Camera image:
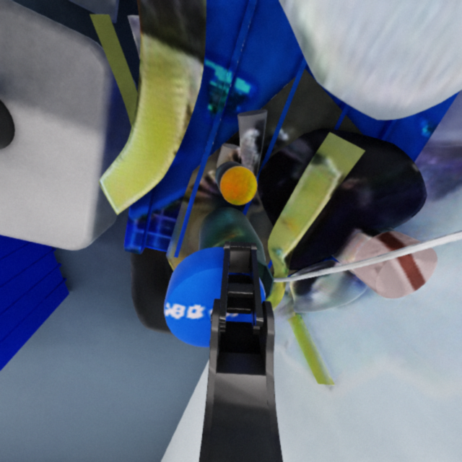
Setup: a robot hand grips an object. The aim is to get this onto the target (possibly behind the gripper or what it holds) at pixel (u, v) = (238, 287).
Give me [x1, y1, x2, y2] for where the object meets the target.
[100, 190, 310, 400]
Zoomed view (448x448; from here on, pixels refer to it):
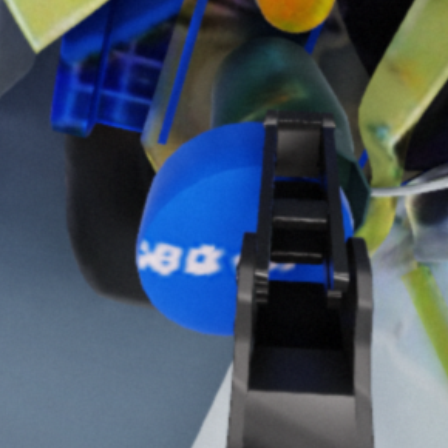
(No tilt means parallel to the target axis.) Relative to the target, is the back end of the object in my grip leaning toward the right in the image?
Yes
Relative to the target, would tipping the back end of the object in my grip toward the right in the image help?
No
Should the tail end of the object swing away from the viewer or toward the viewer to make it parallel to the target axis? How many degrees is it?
Away, 1°
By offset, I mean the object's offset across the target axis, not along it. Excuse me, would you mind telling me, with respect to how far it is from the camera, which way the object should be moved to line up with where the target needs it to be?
Farther from the camera
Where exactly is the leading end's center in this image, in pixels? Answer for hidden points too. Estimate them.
(244, 206)
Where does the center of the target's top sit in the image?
(294, 208)
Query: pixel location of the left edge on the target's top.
(216, 223)
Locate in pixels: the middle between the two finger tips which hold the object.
(292, 205)
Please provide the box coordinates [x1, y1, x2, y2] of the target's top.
[216, 141, 369, 266]
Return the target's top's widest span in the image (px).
156 px
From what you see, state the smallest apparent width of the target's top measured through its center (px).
122 px
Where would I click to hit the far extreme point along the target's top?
(302, 266)
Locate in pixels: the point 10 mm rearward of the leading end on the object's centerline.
(247, 223)
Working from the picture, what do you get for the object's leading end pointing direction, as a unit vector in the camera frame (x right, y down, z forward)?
[-0.18, -0.37, 0.91]
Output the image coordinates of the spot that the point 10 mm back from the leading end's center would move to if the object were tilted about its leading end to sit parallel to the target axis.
(246, 224)
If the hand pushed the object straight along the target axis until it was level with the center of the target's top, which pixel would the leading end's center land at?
(243, 192)
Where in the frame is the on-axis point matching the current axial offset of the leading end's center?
(298, 222)
